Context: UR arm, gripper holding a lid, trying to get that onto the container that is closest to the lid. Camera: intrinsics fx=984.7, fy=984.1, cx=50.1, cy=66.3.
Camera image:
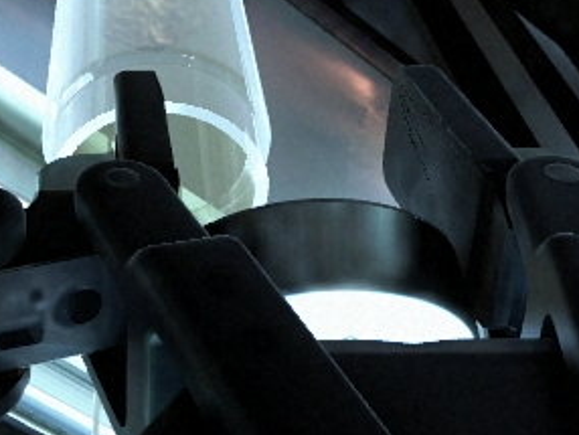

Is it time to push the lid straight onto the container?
No. Swing the lid's back end 17° toward the camera, pivoting on its leading end. Move the lid 21 mm left and 2 mm away from the camera. Then push it straight on.

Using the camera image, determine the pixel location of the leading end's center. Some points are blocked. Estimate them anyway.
(301, 279)

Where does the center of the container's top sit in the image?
(158, 191)

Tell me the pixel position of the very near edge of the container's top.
(141, 101)

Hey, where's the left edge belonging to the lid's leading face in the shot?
(153, 291)

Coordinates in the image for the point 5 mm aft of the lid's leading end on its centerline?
(306, 309)

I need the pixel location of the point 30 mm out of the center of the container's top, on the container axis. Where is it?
(165, 319)

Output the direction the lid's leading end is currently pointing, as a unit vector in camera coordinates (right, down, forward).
[0.02, -0.75, 0.66]

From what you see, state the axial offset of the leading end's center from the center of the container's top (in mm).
27 mm

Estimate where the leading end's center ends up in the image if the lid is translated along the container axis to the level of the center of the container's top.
(276, 168)

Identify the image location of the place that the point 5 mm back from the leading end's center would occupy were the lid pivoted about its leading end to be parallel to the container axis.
(306, 303)

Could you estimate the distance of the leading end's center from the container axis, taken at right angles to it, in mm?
21 mm
